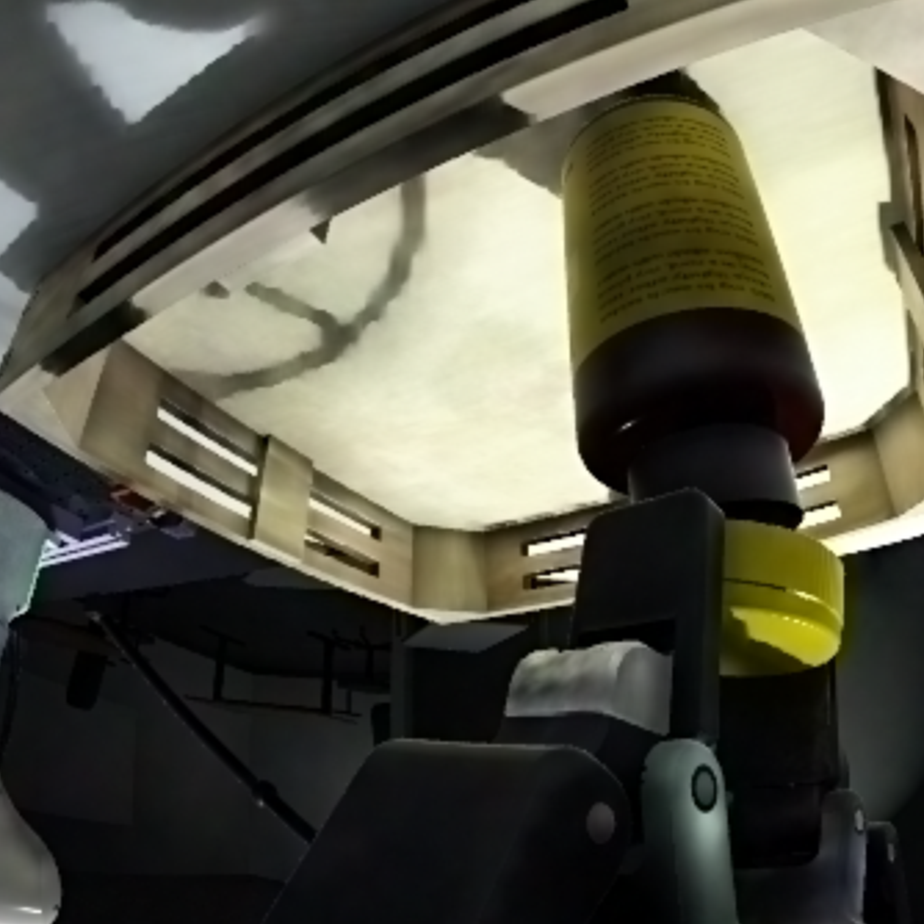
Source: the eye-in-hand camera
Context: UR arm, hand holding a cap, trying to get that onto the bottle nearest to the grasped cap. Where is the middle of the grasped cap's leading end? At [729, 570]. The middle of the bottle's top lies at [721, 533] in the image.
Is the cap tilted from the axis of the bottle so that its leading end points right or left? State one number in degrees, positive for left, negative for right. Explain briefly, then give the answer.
Leading end at [729, 570]
10 mm back along its center line: [724, 623]
If it were straight, that would be at [739, 624]
The difference has a component of 14.7 px left
At about 5.91 px/mm, that's 14.7 / 5.91 = 2.5 mm
Its back end leans asin(2.5 / 10) = 14° that way, so its leading end points right
Final answer: -14
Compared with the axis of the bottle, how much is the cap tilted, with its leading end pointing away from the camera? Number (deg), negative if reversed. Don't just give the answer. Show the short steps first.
If it were straight, the cap would be seen about 74° from end-on
It's seen about 66° from end-on
Its back end leans 74 - 66 = 8° toward the camera, so its leading end points away from the camera
Final answer: 8
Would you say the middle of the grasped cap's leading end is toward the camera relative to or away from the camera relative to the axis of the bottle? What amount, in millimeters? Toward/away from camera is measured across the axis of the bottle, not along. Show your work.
Leading end at [729, 570], bottle at [721, 533]
Gap along the axis ≈ 9.0 mm
Pushed straight on, it lands at [720, 524]
Its miss has a component of 9.4 px toward the camera
Scale that way ≈ 1.77 px/mm
Offset = 9.4 / 1.77 = 5.3 mm
Final answer: Toward, 5.3 mm
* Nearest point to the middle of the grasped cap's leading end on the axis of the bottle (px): [729, 578]
